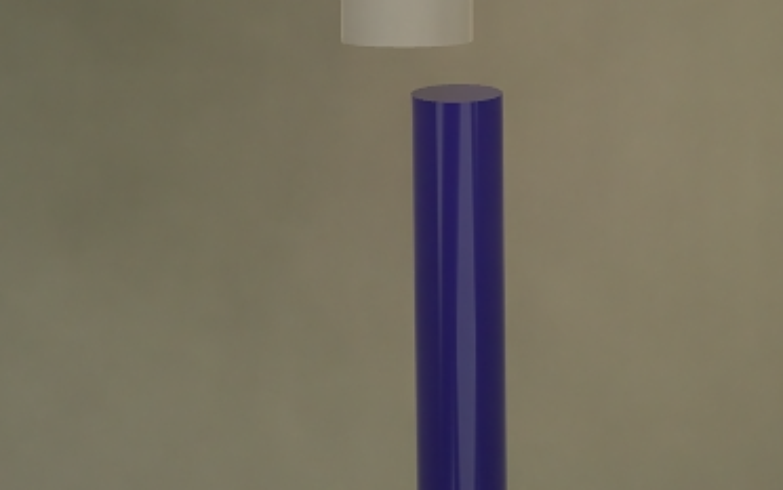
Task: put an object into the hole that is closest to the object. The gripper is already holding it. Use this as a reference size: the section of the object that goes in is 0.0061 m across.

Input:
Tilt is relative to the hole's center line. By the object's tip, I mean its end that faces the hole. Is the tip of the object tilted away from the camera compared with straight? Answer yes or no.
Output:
no

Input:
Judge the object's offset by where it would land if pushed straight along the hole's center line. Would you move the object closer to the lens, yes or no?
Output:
Yes

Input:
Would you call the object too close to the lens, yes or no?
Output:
No

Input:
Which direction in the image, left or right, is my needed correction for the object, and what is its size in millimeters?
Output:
Left, 3 mm

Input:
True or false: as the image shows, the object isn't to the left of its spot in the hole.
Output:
True

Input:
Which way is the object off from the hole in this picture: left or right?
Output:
right
